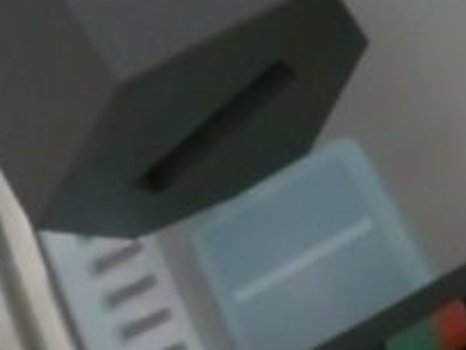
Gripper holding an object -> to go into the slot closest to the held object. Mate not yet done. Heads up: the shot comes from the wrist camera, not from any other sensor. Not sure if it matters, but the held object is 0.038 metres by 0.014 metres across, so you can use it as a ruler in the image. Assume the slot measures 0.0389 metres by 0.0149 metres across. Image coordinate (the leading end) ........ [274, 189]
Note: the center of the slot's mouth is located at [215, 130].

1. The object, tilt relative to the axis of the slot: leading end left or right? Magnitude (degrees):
right, 10.6°
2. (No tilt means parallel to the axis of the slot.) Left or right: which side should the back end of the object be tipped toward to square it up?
Right
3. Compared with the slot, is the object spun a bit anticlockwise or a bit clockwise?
clockwise
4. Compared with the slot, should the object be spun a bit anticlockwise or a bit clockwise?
anticlockwise
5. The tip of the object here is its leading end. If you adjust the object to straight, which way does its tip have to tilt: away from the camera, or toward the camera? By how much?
Toward the camera, 10.3 degrees
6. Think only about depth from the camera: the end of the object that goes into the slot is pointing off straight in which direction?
Away from the camera
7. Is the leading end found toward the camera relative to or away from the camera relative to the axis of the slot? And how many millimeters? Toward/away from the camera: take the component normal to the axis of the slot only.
toward, 0.2 mm
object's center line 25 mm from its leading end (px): [329, 301]
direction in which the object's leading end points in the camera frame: [-0.45, -0.76, 0.48]
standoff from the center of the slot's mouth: 17.0 mm
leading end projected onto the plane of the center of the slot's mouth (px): [225, 122]
